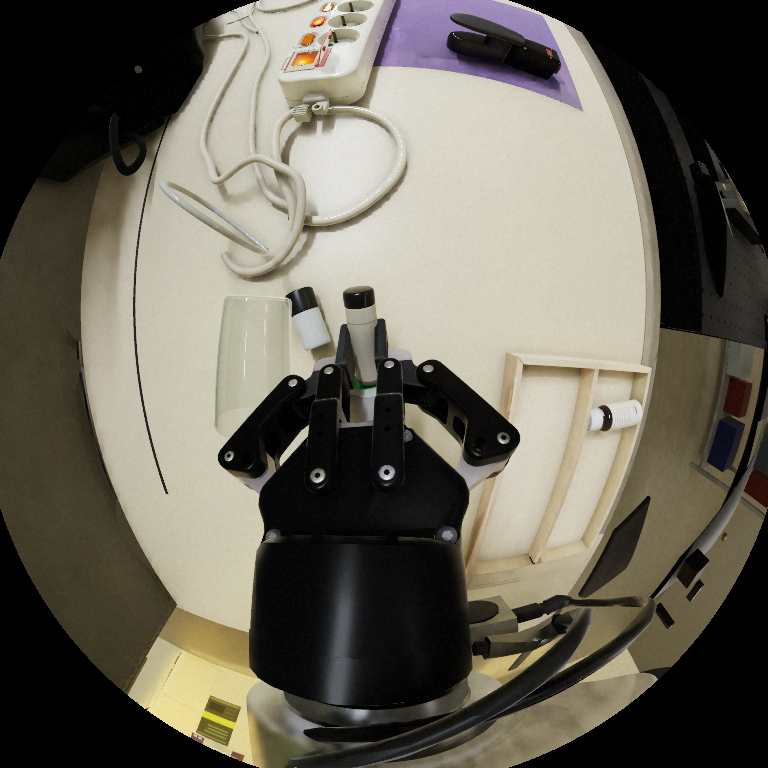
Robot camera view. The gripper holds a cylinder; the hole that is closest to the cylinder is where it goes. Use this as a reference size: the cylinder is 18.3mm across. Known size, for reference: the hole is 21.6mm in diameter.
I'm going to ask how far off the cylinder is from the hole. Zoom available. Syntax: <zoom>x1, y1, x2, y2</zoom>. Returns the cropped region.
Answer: <zoom>290, 280, 430, 420</zoom>
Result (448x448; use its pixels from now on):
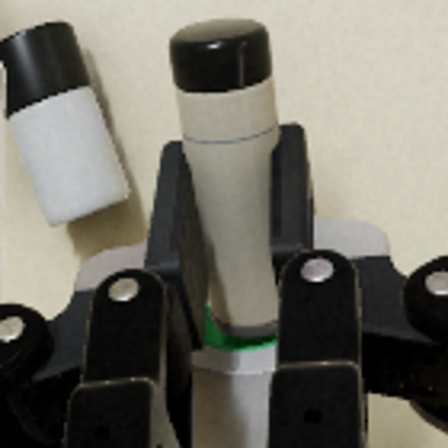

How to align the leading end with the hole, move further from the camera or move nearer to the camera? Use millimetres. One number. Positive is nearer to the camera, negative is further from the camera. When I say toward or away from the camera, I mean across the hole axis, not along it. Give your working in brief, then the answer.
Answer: Leading end at (255, 313), hole at (245, 320)
Gap along the axis ≈ 4.3 mm
Pushed straight in, it lands at (256, 331)
Its miss has a component of 11.9 px nearer to the camera
Scale that way ≈ 2.44 px/mm
Offset = 11.9 / 2.44 = 4.9 mm
Answer: -4.9

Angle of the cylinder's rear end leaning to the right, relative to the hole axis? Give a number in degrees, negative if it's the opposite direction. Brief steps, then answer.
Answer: Leading end at (255, 313)
50 mm back along its center line: (224, 82)
If it were straight, that would be at (239, 78)
The difference has a component of 15.0 px to the left
At about 5.51 px/mm, that's 15.0 / 5.51 = 2.7 mm
Its rear end leans asin(2.7 / 50) = 3° that way, so its leading end points to the right
Answer: -3

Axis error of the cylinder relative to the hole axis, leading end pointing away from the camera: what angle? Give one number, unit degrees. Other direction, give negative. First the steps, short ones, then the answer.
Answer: If it were straight, the cylinder would be seen about 60° from end-on
It's seen about 57° from end-on
Its rear end leans 60 - 57 = 3° nearer to the camera, so its leading end points further from the camera
Answer: 3

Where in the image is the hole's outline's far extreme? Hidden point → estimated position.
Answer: (243, 295)

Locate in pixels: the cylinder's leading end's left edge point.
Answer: (211, 319)

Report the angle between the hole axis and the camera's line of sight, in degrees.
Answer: 59°

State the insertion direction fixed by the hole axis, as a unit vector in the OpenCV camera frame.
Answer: [0.04, 0.85, 0.53]

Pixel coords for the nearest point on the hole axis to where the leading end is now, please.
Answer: (243, 303)
